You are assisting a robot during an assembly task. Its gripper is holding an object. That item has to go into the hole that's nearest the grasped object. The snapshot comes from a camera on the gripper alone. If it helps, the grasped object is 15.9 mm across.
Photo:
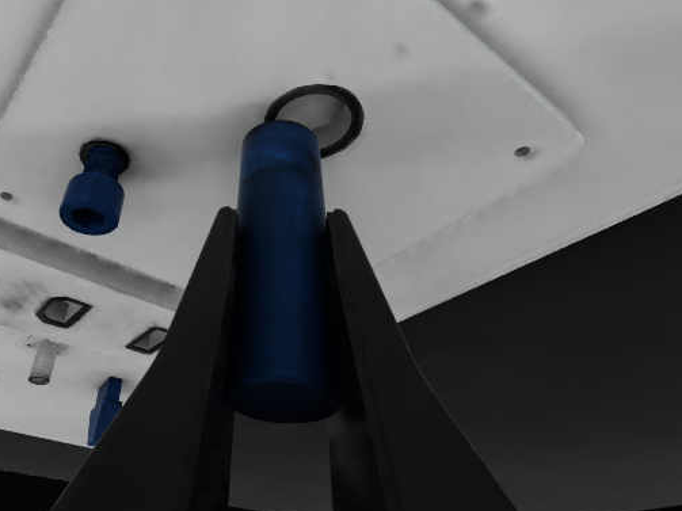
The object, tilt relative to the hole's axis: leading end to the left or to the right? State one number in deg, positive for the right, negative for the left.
3
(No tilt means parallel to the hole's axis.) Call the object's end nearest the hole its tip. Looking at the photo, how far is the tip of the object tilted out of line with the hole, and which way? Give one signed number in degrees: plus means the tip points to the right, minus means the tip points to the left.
3°
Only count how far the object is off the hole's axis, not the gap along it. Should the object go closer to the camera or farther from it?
Farther
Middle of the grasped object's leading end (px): [280, 147]
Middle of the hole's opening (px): [312, 124]
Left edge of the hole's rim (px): [274, 130]
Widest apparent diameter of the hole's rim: 79 px
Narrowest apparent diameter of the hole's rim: 57 px
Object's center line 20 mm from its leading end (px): [280, 225]
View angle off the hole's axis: 42°
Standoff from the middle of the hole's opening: 8.7 mm
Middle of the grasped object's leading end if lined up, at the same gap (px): [317, 152]
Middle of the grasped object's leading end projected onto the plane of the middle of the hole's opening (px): [277, 120]
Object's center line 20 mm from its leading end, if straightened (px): [287, 226]
